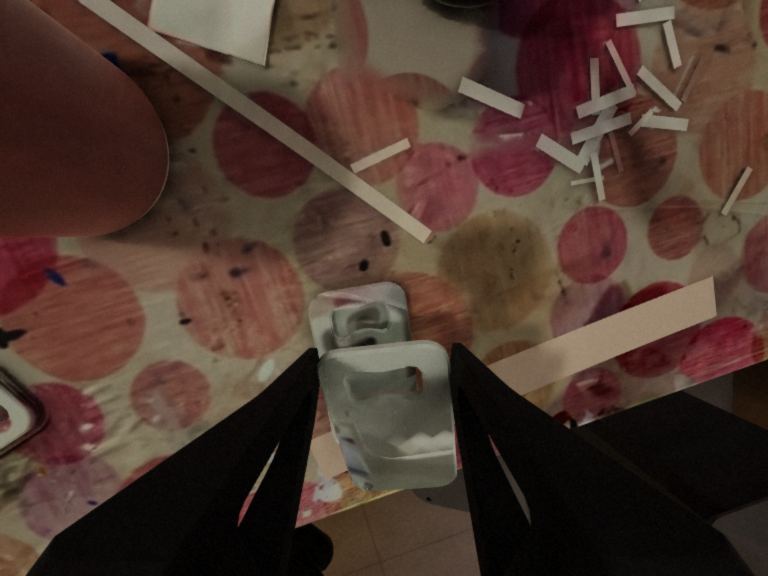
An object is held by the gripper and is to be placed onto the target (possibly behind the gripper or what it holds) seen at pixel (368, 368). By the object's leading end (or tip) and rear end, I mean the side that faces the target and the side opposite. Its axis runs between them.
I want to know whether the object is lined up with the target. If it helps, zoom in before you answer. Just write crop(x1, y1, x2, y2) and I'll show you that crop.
crop(130, 106, 600, 576)
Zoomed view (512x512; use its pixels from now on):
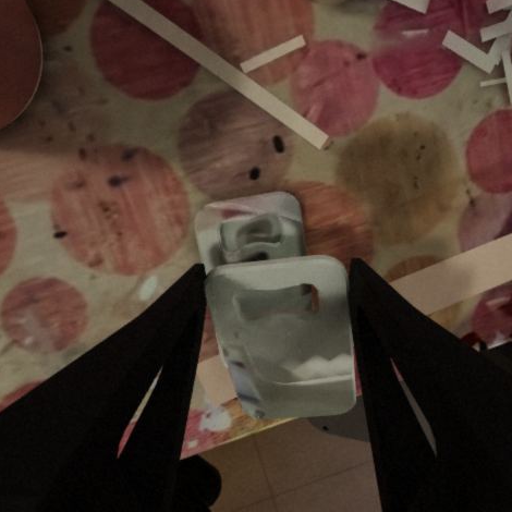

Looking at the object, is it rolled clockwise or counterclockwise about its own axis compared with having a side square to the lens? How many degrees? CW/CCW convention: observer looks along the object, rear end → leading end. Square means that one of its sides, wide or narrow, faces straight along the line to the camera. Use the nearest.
7° counterclockwise

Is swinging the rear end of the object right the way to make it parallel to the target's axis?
Yes

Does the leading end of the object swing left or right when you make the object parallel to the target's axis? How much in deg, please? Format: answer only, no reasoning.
13° left

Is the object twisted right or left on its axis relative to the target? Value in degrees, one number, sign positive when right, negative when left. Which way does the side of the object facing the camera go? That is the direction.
-1

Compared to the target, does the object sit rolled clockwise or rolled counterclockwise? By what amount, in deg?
1° counterclockwise

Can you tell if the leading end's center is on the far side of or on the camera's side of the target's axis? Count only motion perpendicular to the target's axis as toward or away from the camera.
Far side

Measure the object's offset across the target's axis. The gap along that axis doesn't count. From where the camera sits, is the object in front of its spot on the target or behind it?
behind

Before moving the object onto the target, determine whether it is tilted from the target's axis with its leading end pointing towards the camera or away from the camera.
Towards

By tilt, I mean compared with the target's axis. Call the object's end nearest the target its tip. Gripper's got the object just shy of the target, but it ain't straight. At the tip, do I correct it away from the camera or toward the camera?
Away
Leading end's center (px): (287, 344)
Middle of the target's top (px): (260, 285)
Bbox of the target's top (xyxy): [196, 194, 318, 368]
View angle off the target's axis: 25°
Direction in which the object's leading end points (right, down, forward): [0.02, -0.47, 0.88]
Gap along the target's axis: 33 mm
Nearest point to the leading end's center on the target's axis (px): (268, 322)
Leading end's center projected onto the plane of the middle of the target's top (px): (275, 304)
